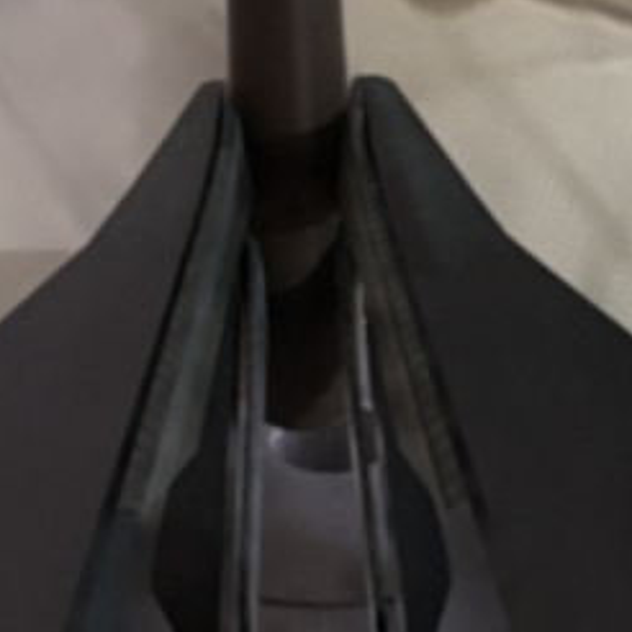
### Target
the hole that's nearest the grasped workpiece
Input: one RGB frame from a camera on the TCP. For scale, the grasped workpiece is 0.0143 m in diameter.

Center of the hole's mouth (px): x=332, y=436
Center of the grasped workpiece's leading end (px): x=302, y=395
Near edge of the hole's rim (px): x=334, y=474
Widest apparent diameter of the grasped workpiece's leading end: 120 px
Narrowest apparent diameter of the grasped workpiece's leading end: 83 px
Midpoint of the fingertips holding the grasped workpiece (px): x=289, y=131
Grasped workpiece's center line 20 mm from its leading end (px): x=296, y=271
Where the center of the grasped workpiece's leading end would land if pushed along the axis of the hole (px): x=305, y=448
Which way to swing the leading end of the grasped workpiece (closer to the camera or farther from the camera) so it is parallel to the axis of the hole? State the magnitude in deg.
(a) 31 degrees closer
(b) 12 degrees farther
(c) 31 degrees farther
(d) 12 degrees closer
d
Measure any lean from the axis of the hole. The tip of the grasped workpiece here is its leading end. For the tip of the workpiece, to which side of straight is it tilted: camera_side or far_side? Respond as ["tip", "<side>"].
["tip", "far_side"]
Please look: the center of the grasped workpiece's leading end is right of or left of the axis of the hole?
Left
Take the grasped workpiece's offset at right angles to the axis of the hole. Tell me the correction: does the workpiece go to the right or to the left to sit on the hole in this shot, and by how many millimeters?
To the right, 3.4 millimeters
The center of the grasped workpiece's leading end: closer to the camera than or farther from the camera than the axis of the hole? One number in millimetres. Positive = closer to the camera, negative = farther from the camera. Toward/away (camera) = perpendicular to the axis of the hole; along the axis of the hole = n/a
2.3
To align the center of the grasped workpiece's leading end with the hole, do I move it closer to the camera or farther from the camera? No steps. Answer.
Farther
